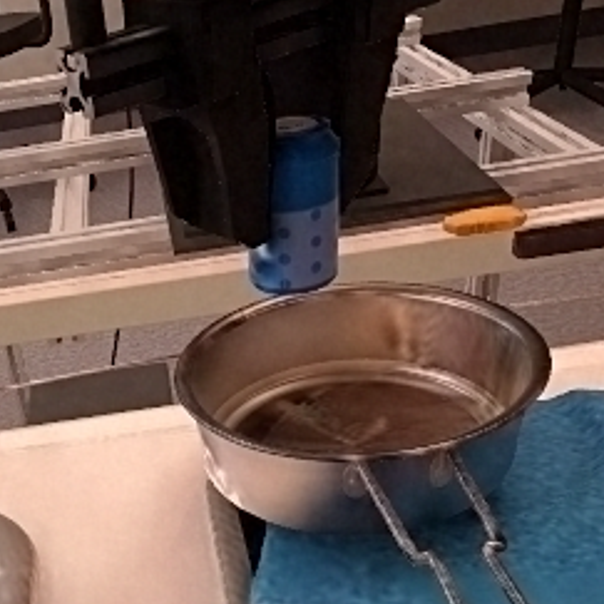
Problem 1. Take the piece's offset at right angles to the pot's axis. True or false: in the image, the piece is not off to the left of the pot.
False
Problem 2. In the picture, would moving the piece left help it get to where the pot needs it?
No
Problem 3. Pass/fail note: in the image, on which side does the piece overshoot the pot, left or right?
Left
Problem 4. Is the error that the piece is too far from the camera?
No
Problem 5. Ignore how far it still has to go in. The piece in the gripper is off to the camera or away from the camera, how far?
To the camera, 8.0 mm.
